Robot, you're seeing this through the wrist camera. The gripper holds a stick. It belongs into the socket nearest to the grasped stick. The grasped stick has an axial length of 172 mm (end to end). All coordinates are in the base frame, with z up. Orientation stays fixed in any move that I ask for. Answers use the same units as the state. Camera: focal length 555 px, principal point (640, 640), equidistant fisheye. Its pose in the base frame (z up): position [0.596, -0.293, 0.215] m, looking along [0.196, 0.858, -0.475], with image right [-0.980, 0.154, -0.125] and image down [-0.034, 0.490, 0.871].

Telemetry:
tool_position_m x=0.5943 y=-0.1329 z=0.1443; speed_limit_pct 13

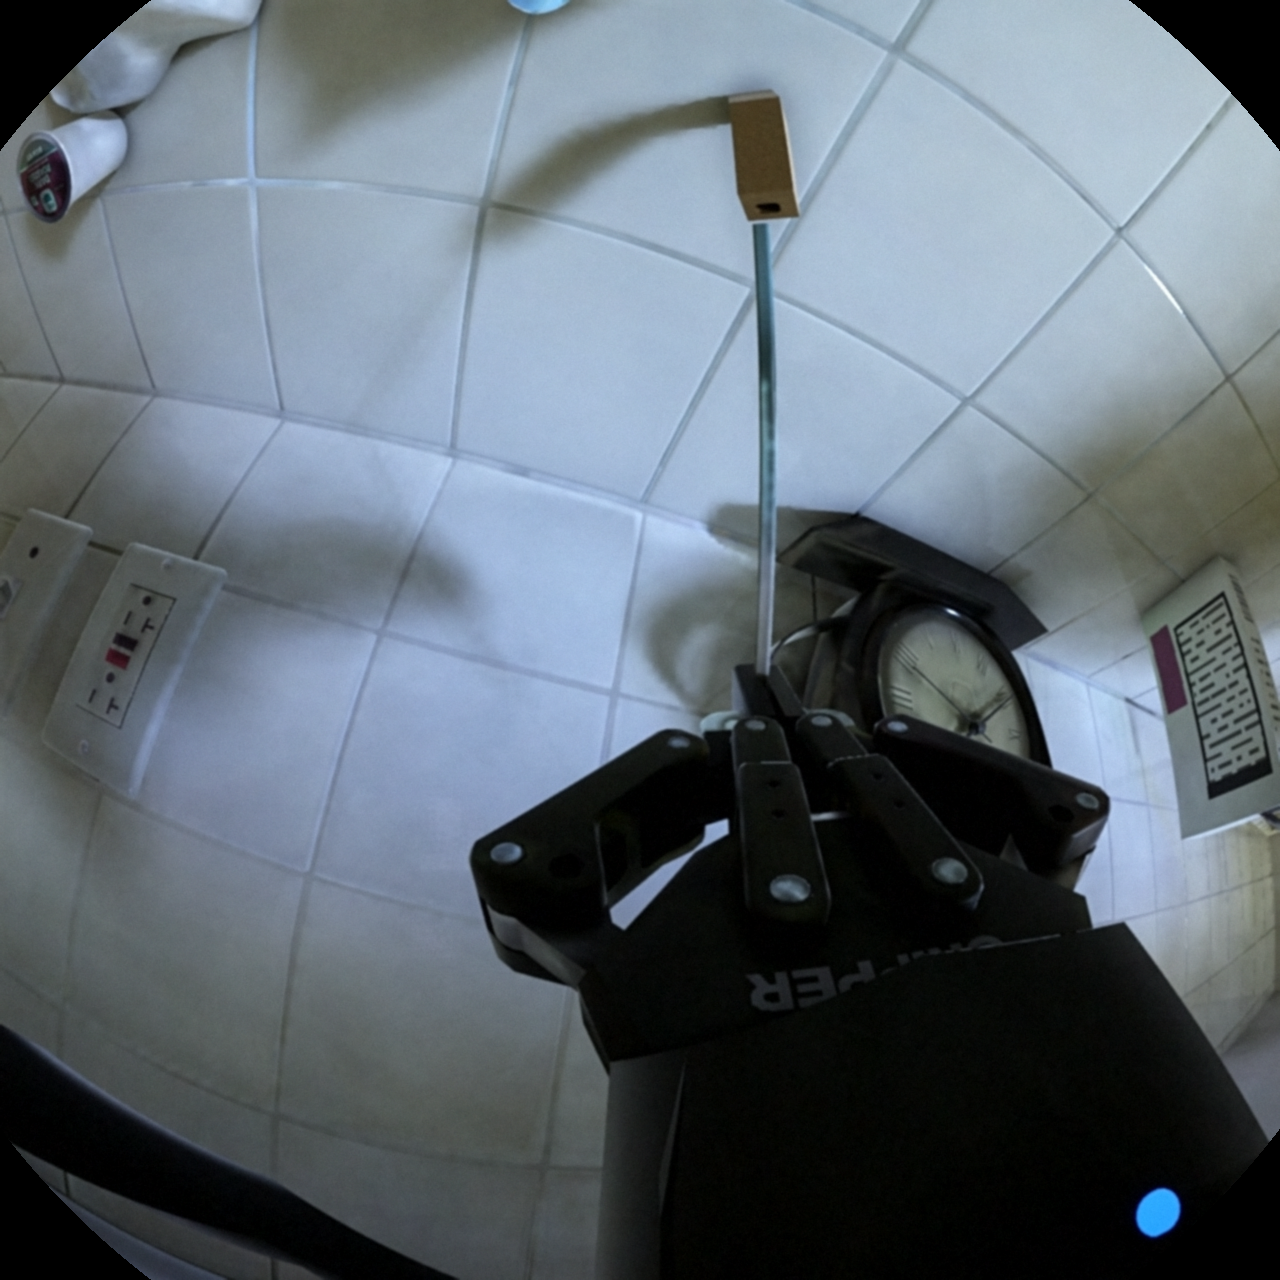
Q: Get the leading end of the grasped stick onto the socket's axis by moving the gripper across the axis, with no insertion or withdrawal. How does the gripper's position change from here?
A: x=-0.0023 y=0.0014 z=-0.0011
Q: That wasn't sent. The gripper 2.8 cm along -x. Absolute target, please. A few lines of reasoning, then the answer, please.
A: Now at x=0.5943 y=-0.1329 z=0.1443
Move by x=-0.0280 y=0.0000 z=0.0000
x: 0.5943 - 0.0280 = 0.5663
y: -0.1329 + 0.0000 = -0.1329
z: 0.1443 + 0.0000 = 0.1443
Answer: x=0.5663 y=-0.1329 z=0.1443
